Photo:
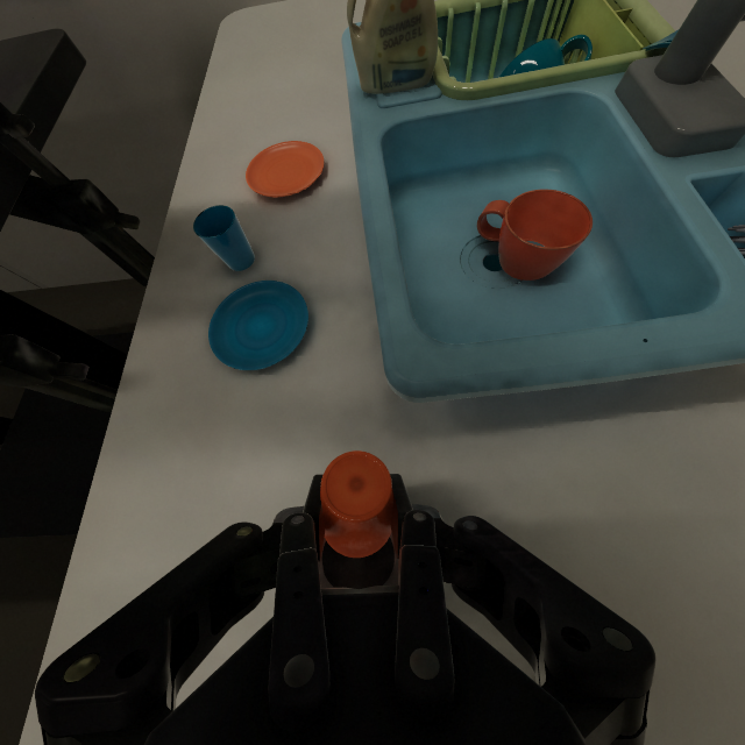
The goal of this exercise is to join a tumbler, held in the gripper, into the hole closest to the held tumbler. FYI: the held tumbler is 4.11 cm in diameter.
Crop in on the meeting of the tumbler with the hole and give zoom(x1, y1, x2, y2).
zoom(250, 420, 460, 630)
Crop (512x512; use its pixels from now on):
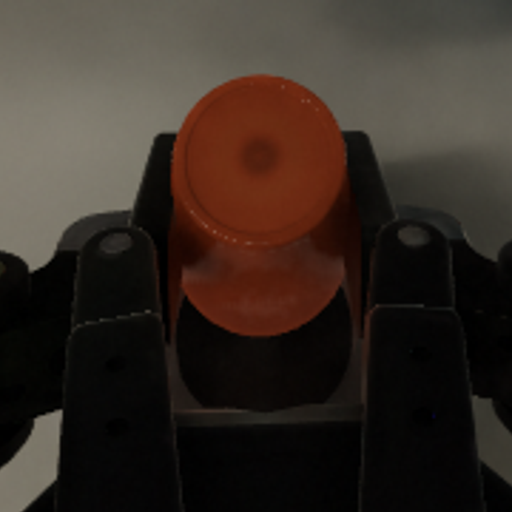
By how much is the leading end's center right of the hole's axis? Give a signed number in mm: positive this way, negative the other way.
-1
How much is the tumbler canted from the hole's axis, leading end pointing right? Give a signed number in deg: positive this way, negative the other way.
0
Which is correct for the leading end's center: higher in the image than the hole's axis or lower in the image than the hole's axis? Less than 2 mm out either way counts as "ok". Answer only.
higher
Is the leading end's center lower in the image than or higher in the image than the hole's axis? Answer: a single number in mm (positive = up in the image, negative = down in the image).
15
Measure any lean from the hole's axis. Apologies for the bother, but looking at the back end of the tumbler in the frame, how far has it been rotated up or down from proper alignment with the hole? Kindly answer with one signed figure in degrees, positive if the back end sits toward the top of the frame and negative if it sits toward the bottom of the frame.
-2°
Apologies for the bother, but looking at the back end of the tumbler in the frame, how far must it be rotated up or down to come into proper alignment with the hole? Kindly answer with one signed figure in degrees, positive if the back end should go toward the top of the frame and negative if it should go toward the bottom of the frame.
+2°
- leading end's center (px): (262, 233)
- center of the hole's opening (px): (263, 311)
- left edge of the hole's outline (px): (167, 310)
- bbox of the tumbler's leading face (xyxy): [172, 143, 351, 336]
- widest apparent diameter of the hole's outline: 218 px
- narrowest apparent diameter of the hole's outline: 191 px
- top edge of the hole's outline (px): (266, 211)
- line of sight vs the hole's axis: 11°
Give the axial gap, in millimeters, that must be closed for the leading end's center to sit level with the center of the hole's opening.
Unclear from nearly end-on: probably 0 to 13 mm. A look from the side would settle it.
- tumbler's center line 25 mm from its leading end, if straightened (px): (261, 196)
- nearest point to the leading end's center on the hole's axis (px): (263, 308)
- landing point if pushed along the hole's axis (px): (262, 236)
